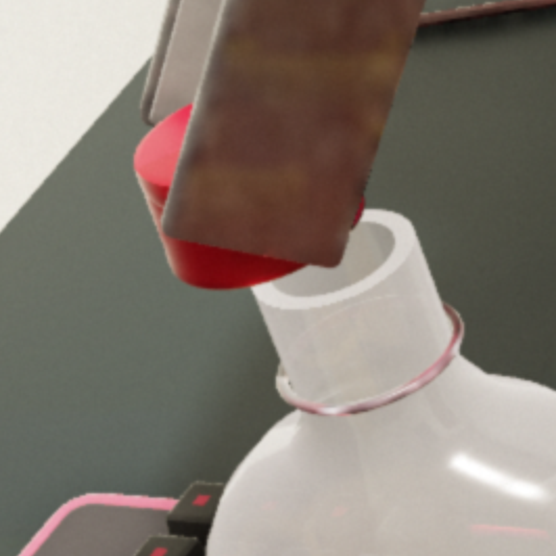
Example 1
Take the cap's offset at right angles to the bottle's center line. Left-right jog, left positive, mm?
-7.5 mm
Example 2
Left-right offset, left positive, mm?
7.5 mm
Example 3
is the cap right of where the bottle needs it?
no
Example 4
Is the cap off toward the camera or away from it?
away
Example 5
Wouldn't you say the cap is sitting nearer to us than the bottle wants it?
No
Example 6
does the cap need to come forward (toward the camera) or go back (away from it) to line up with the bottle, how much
forward, 11.1 mm
